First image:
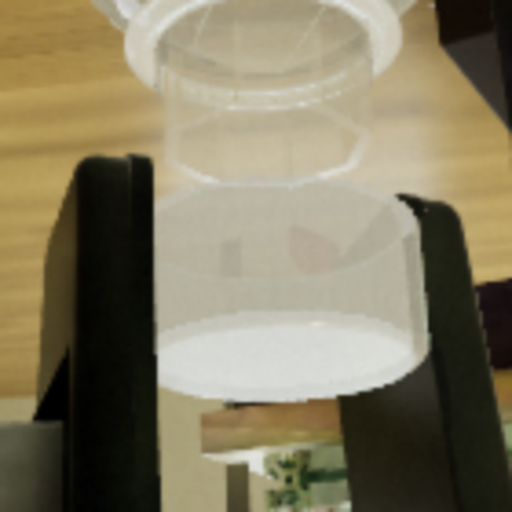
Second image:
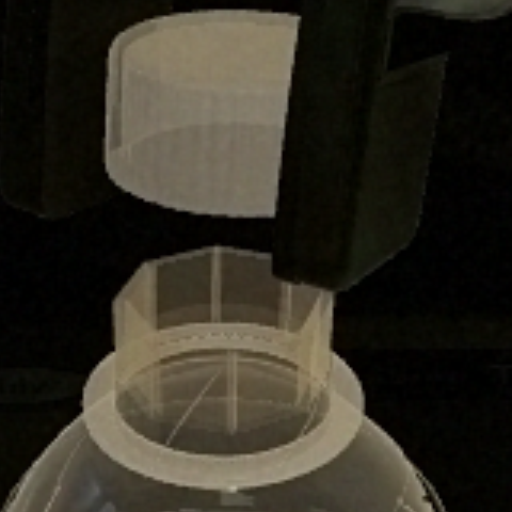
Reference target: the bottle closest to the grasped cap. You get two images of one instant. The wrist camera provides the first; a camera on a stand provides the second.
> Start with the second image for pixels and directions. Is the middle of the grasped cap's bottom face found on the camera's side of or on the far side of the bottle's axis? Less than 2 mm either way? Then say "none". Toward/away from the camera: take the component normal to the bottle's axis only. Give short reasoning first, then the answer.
The second image: leading end at (240, 163), bottle at (223, 296)
The first image: leading end at (271, 235), bottle at (265, 148)
Let g be the gap along the axis, d the offset away from the second image's camera, and s the offset to the right in the second image
s ≈ 1.3 mm
In the second image it looks 14.3 mm out along the axis: 0.87 g + 0.49 d = 14.3
In the first image it looks 8.8 mm out along the axis: 0.91 g - 0.41 d - 0.06 s = 8.8
Solving: g = 12.7 mm, d = 6.6 mm
Answer: Far side
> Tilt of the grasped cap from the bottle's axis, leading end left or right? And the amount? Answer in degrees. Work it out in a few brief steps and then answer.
Leading end at (240, 163)
10 mm back along its center line: (245, 74)
If it were straight, that would be at (244, 75)
The difference has a component of 0.9 px right
At about 9.58 px/mm, that's 0.9 / 9.58 = 0.1 mm
Its tail end leans asin(0.1 / 10) = 1° that way, so its leading end points left
Answer: Left, 1°
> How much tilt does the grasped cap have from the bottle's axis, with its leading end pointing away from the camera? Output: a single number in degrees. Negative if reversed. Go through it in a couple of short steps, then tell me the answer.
Leading end at (240, 163)
10 mm back along its center line: (245, 74)
If it were straight, that would be at (244, 75)
The difference has a component of 1.0 px away from the camera
At about 3.16 px/mm, that's 1.0 / 3.16 = 0.3 mm
Its tail end leans asin(0.3 / 10) = 2° that way, so its leading end points towards the camera
Answer: -2
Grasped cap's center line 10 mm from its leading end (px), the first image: (276, 331)
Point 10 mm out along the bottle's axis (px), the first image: (268, 233)
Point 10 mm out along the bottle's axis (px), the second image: (226, 212)
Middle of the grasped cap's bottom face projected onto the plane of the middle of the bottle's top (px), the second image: (236, 267)
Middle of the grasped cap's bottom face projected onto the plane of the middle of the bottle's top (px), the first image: (267, 122)
